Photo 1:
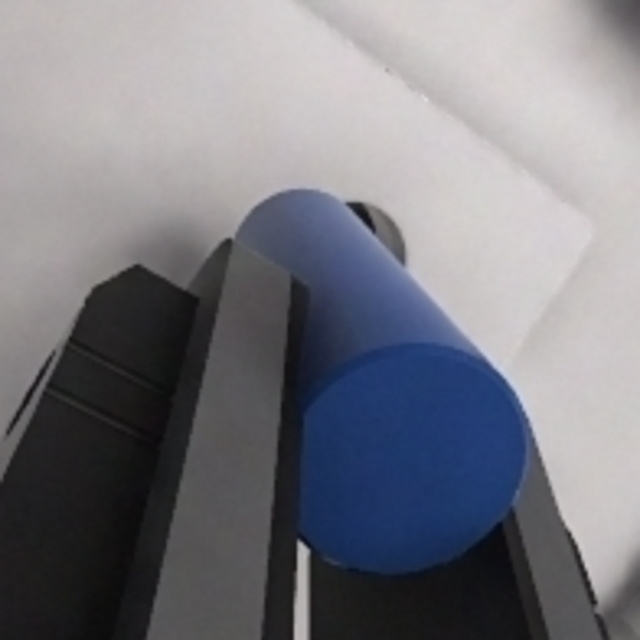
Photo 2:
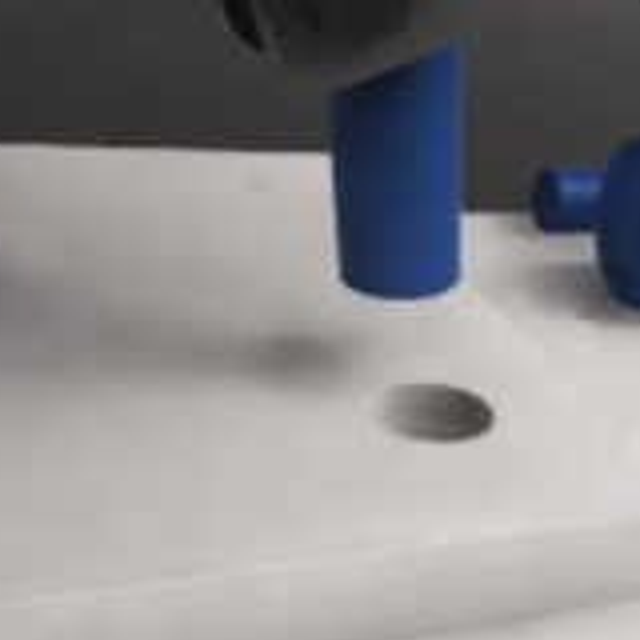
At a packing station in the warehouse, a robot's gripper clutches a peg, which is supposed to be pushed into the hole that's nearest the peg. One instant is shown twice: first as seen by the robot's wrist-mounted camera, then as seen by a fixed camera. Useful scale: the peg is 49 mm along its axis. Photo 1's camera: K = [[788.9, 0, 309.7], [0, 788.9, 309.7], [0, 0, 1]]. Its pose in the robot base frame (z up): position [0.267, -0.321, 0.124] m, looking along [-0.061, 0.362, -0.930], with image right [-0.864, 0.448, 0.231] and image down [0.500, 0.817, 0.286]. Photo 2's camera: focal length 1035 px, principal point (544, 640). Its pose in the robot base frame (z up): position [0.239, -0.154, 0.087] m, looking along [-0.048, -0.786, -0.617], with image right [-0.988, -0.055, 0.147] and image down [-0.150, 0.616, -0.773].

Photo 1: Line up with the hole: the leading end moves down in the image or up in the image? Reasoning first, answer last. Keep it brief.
Leading end at (300, 255), hole at (347, 263)
Gap along the axis ≈ 13.9 mm
Pushed straight in, it lands at (277, 232)
Its miss has a component of 34.4 px up in the image
Scale that way ≈ 7.11 px/mm
Offset = 34.4 / 7.11 = 4.8 mm
Answer: down

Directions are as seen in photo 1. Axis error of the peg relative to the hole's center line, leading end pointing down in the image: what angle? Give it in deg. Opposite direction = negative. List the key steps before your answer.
Leading end at (300, 255)
30 mm back along its center line: (347, 351)
If it were straight, that would be at (378, 335)
The difference has a component of 14.3 px down in the image
At about 11.3 px/mm, that's 14.3 / 11.3 = 1.3 mm
Its tail end leans asin(1.3 / 30) = 2° that way, so its leading end points up in the image
Answer: -2

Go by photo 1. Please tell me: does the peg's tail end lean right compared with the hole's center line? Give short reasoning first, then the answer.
Leading end at (300, 255)
30 mm back along its center line: (347, 351)
If it were straight, that would be at (378, 335)
The difference has a component of 30.3 px left
At about 11.51 px/mm, that's 30.3 / 11.51 = 2.6 mm
Its tail end leans asin(2.6 / 30) = 5° that way, so its leading end points right
Answer: no

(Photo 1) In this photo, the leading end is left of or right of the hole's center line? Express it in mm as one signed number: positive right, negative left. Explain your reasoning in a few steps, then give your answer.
Leading end at (300, 255), hole at (347, 263)
Gap along the axis ≈ 13.9 mm
Pushed straight in, it lands at (277, 232)
Its miss has a component of 69.8 px left
Scale that way ≈ 7.07 px/mm
Offset = 69.8 / 7.07 = 9.9 mm
Answer: -9.9
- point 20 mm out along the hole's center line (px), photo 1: (394, 303)
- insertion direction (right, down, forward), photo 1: [-0.23, -0.29, 0.93]
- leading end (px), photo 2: (400, 279)
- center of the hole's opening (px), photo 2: (431, 410)
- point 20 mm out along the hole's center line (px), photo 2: (443, 264)
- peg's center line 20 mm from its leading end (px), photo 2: (394, 117)
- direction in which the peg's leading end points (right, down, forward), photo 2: [-0.05, 0.79, 0.62]
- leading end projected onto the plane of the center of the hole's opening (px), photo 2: (394, 375)

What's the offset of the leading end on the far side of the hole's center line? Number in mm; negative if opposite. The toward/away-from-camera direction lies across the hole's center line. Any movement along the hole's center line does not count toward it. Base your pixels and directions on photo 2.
9.6

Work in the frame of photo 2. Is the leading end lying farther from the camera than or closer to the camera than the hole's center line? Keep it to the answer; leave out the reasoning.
farther
